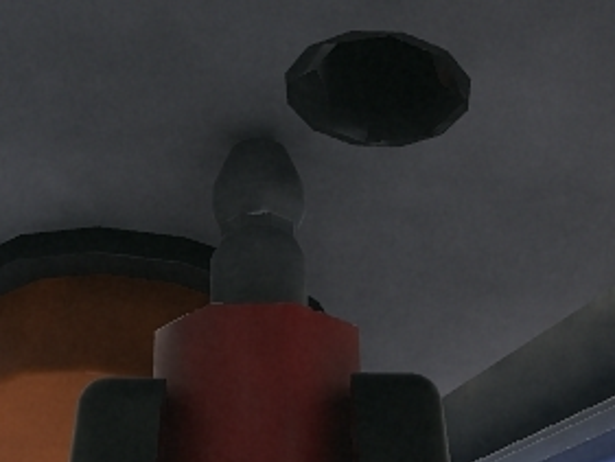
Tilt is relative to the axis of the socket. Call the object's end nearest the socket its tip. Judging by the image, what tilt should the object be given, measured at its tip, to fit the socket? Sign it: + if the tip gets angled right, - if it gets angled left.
6°
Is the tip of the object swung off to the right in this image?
No.
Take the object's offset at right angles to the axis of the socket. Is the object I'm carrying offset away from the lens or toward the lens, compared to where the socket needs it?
It's offset away from the lens.
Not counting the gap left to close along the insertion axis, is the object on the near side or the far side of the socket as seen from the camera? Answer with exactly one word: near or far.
far
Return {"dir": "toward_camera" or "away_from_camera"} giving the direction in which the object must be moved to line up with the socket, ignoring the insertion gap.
{"dir": "toward_camera"}
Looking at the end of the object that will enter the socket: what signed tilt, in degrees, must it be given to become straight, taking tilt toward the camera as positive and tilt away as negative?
-5°
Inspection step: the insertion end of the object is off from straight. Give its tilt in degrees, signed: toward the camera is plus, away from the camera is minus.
5°
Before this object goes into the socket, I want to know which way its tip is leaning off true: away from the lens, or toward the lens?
Toward the lens
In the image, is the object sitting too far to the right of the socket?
No
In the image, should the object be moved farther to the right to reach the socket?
Yes
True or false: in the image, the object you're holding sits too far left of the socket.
True
